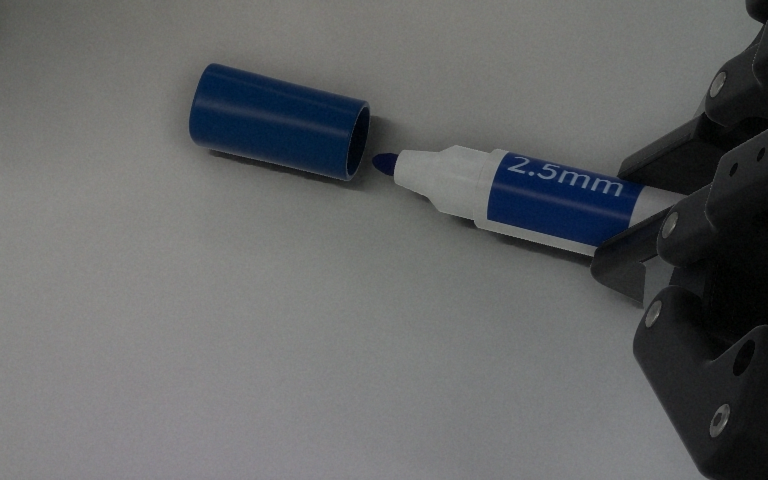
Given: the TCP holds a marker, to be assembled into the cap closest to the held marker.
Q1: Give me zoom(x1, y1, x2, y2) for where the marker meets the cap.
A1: zoom(320, 80, 530, 290)
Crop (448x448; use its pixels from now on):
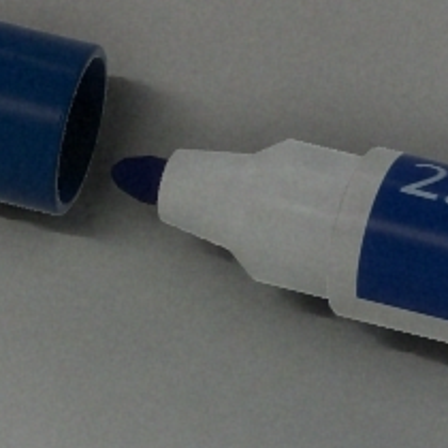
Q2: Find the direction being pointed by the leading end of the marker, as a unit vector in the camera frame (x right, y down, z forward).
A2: [-0.92, -0.24, 0.31]
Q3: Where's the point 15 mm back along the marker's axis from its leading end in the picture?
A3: [263, 207]
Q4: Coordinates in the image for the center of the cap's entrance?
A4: [81, 130]
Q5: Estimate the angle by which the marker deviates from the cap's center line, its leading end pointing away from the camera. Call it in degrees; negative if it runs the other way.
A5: 7
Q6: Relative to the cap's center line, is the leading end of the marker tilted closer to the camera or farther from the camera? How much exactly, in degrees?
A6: 7° farther
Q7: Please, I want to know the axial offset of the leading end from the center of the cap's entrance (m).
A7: 0.0037
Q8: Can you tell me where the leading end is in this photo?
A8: [111, 170]
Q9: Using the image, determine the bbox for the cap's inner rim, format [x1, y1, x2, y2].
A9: [58, 57, 105, 203]
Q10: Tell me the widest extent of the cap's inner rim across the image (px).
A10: 151
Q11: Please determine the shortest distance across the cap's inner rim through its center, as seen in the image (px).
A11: 32
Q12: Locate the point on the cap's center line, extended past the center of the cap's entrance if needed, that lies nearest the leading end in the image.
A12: [120, 140]
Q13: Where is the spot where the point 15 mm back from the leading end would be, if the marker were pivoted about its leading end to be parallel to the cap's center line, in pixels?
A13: [268, 208]
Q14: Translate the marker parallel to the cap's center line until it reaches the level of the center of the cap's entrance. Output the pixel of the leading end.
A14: [73, 160]
